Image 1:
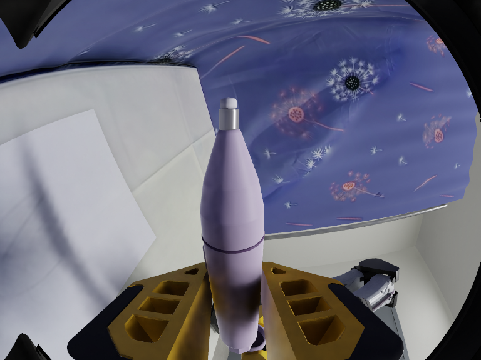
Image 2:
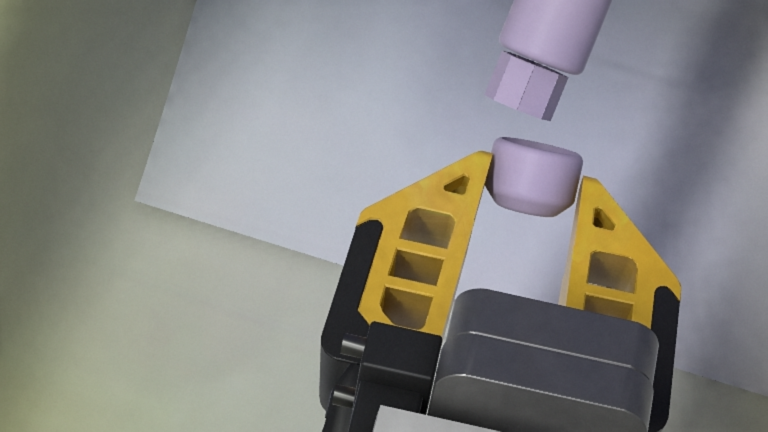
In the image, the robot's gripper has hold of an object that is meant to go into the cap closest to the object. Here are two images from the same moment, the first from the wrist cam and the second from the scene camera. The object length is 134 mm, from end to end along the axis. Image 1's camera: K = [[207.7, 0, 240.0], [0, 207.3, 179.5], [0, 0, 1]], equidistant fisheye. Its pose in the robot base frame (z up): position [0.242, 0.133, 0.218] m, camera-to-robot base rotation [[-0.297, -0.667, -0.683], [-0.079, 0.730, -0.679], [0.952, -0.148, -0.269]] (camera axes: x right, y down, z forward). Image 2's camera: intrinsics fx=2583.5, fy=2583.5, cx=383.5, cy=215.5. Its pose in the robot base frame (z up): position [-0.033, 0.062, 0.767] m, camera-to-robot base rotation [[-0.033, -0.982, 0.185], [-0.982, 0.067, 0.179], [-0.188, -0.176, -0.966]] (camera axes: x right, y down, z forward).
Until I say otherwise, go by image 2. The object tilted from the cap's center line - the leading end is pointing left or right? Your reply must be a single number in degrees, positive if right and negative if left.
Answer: -10
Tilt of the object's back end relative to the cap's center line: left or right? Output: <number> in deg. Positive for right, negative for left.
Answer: 10
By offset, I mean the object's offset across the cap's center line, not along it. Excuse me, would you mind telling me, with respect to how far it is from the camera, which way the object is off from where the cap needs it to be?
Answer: Too far from the camera
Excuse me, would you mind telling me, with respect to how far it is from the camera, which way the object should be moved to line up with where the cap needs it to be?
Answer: Nearer the camera
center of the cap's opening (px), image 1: (251, 335)
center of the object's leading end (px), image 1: (239, 343)
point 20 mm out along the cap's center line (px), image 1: (252, 327)
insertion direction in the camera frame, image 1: [0.02, 0.87, 0.50]
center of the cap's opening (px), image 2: (539, 146)
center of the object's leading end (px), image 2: (517, 108)
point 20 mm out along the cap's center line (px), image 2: (558, 62)
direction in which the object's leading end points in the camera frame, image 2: [-0.37, 0.92, 0.12]
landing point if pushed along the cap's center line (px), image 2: (511, 137)
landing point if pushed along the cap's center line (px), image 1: (239, 345)
